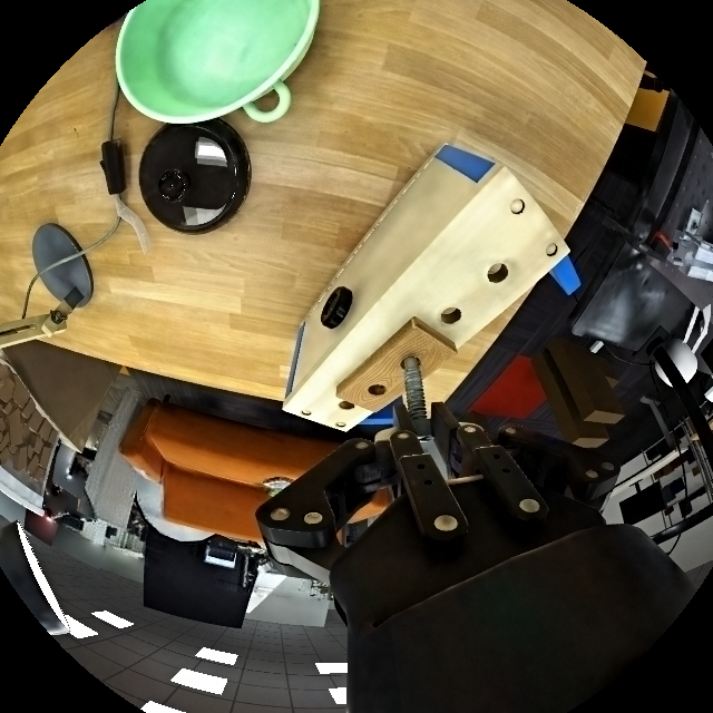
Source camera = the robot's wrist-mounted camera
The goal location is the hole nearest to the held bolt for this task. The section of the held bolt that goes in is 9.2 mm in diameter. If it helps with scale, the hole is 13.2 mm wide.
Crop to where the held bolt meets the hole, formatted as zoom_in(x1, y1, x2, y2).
zoom_in(350, 300, 470, 420)
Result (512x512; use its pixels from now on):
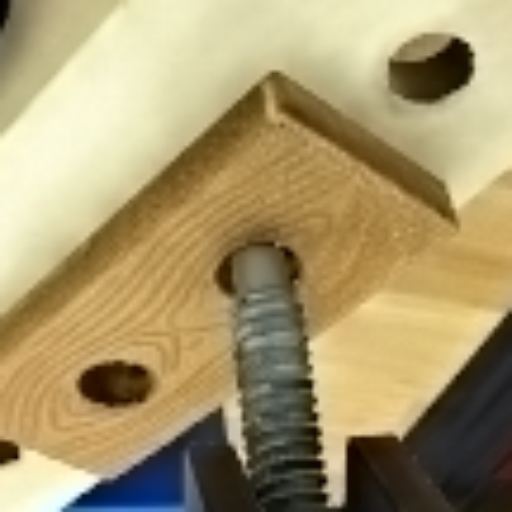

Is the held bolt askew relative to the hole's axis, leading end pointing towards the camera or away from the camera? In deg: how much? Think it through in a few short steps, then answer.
Leading end at (258, 256)
30 mm back along its center line: (283, 443)
If it were straight, that would be at (282, 420)
The difference has a component of 27.4 px away from the camera
At about 3.95 px/mm, that's 27.4 / 3.95 = 6.9 mm
Its tail end leans asin(6.9 / 30) = 13° that way, so its leading end points towards the camera
=> 13 degrees towards

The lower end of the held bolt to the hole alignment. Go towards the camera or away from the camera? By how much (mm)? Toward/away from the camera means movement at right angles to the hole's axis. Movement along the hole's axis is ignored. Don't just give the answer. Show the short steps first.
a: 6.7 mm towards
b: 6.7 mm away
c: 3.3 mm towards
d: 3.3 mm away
Leading end at (258, 256), hole at (259, 273)
Gap along the axis ≈ 2.5 mm
Pushed straight in, it lands at (256, 244)
Its miss has a component of 28.8 px towards the camera
Scale that way ≈ 4.28 px/mm
Offset = 28.8 / 4.28 = 6.7 mm
=> b
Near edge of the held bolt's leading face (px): (256, 243)
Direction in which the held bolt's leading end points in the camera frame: [-0.03, -0.87, 0.50]
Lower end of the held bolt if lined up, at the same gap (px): (261, 285)
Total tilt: 13 degrees
